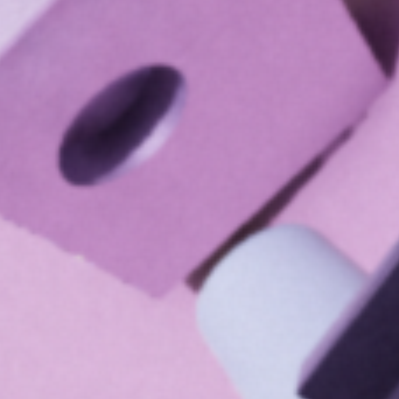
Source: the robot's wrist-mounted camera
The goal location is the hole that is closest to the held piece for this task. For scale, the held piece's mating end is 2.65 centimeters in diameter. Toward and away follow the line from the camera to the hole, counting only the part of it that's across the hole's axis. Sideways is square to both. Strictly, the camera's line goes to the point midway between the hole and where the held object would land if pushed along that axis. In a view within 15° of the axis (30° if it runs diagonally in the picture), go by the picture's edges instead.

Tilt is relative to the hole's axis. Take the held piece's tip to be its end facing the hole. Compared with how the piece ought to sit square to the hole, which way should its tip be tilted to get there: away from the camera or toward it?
Toward it
